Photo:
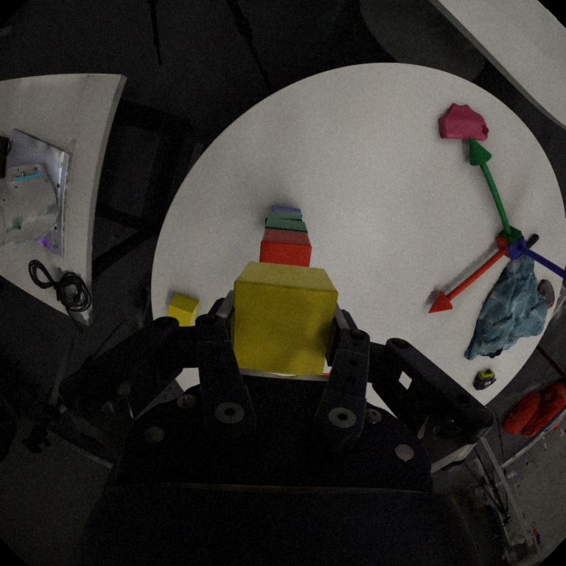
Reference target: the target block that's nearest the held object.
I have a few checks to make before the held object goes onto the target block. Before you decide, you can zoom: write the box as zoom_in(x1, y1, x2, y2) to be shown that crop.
zoom_in(170, 120, 440, 390)
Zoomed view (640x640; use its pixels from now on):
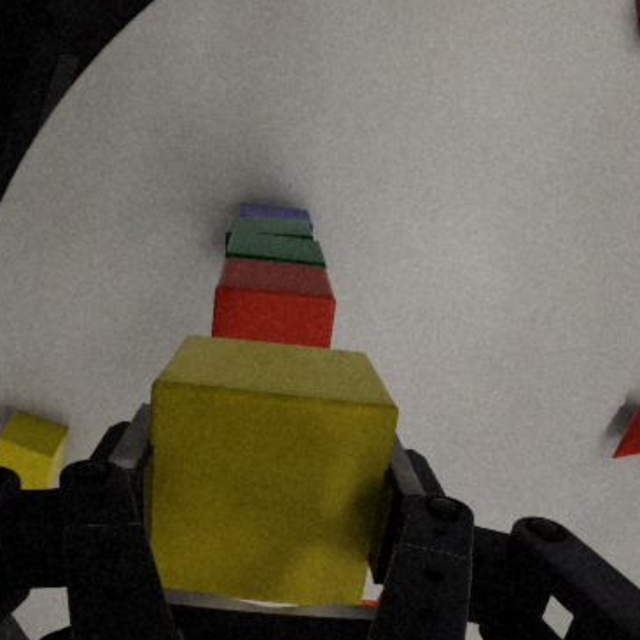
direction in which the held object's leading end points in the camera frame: [0.00, -0.28, 0.96]
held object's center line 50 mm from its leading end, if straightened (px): (264, 547)
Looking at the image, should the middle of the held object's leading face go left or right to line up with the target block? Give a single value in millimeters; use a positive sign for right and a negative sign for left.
+0.5
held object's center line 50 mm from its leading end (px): (266, 512)
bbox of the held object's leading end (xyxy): [173, 333, 368, 514]
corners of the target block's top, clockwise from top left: (214, 286), (337, 298), (321, 404), (207, 394)
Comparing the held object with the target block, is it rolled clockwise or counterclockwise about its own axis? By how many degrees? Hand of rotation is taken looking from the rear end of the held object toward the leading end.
0°
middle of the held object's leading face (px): (266, 428)
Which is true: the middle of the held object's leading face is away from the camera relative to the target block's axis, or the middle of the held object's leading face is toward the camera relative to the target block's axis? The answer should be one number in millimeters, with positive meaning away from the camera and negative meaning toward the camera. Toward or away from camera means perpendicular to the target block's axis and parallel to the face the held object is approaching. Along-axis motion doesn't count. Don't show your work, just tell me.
-13.6
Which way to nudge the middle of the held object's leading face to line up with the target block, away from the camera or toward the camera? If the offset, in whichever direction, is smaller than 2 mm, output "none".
away
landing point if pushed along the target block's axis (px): (269, 317)
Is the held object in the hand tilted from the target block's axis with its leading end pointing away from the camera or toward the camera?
away
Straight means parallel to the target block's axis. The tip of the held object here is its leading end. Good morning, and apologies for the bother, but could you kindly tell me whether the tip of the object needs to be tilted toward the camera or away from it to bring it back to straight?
Toward
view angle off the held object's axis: 20°
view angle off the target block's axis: 23°
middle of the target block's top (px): (269, 347)
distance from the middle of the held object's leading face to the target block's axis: 13.6 mm
